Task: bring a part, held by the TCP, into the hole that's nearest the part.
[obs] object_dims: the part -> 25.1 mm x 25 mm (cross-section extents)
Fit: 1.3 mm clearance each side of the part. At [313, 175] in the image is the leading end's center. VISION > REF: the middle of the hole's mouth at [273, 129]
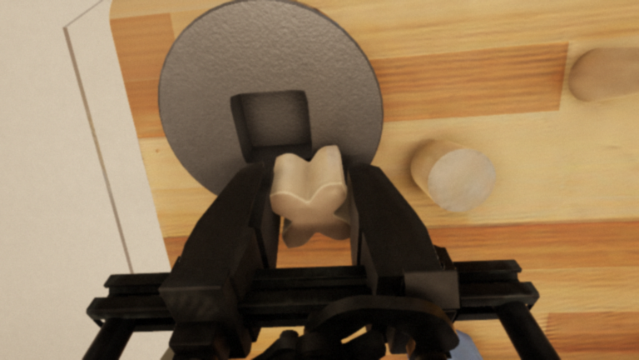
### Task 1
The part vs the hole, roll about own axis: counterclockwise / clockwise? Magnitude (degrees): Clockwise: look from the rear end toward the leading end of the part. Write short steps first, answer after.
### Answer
Across its leading end, its midline runs from [282, 180] to [343, 170]
Matched to the hole, that would run from [282, 177] to [344, 173]
So it's rolled about 8° counterclockwise
Answer: Counterclockwise, 8°
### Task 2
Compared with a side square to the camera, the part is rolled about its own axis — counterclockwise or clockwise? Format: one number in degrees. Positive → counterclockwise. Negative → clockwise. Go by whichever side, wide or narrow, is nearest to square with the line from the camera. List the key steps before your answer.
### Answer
Across its leading end, its midline runs from [282, 180] to [343, 170]
Square to the camera, that would run from [281, 175] to [344, 175]
So it's rolled about 13° counterclockwise
Answer: 13
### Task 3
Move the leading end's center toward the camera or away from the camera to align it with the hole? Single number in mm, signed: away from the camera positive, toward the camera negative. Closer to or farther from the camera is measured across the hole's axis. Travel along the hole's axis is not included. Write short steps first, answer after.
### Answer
Leading end at [313, 175], hole at [273, 129]
Gap along the axis ≈ 2.1 mm
Pushed straight in, it lands at [313, 172]
Its miss has a component of 37.7 px away from the camera
Scale that way ≈ 2.29 px/mm
Offset = 37.7 / 2.29 = 16.5 mm
Answer: -16.5
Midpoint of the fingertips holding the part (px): [312, 188]
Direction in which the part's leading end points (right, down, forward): [-0.01, -0.56, 0.83]
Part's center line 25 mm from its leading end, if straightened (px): [312, 215]
